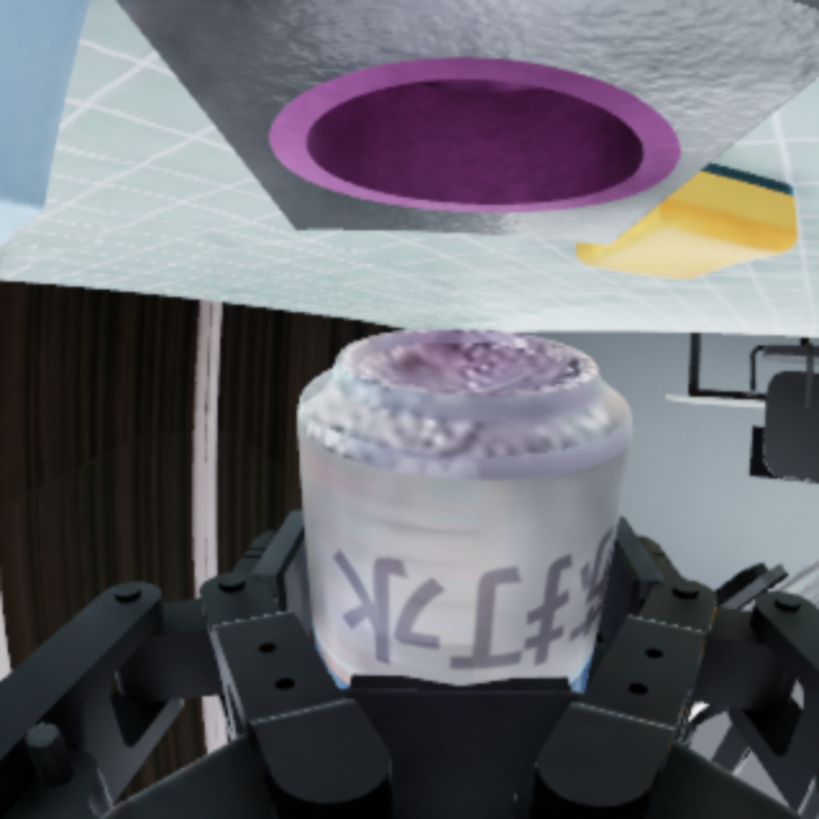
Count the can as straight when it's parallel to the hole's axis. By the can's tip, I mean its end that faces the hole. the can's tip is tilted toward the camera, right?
yes
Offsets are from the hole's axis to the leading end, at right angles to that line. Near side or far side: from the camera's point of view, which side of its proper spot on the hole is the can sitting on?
Near side
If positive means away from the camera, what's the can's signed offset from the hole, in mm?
-4 mm
